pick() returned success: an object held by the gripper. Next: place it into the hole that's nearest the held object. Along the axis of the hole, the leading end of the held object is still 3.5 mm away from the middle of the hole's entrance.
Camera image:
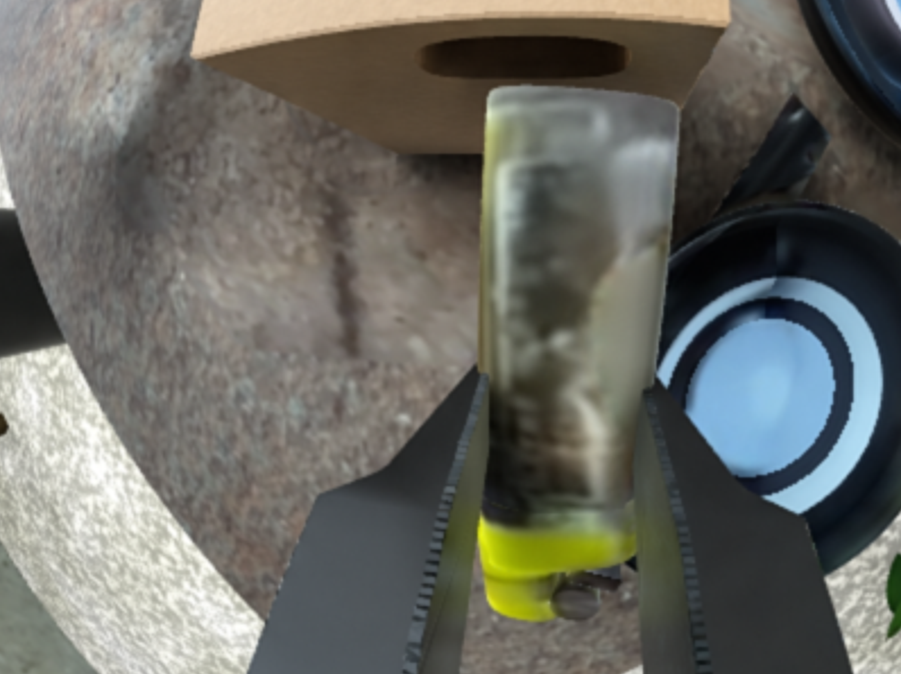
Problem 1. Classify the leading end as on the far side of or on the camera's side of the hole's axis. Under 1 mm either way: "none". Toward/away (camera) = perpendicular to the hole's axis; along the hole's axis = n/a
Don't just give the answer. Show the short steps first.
Leading end at [581, 92], hole at [519, 59]
Gap along the axis ≈ 3.5 mm
Pushed straight in, it lands at [582, 66]
Its miss has a component of 4.4 px away from the camera
Scale that way ≈ 2.74 px/mm
Offset = 4.4 / 2.74 = 1.6 mm
=> Far side

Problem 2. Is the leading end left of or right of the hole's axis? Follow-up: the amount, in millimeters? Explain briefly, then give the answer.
Leading end at [581, 92], hole at [519, 59]
Gap along the axis ≈ 3.5 mm
Pushed straight in, it lands at [582, 66]
Its miss has a component of 62.9 px right
Scale that way ≈ 7.88 px/mm
Offset = 62.9 / 7.88 = 8.0 mm
=> Right, 8.0 mm

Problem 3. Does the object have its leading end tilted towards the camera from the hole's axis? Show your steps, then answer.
Leading end at [581, 92]
50 mm back along its center line: [562, 450]
If it were straight, that would be at [562, 473]
The difference has a component of 20.3 px away from the camera
At about 2.75 px/mm, that's 20.3 / 2.75 = 7.4 mm
Its tail end leans asin(7.4 / 50) = 9° that way, so its leading end points towards the camera
=> Yes
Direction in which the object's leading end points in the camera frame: [0.05, -0.97, -0.23]
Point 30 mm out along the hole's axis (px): [507, 296]
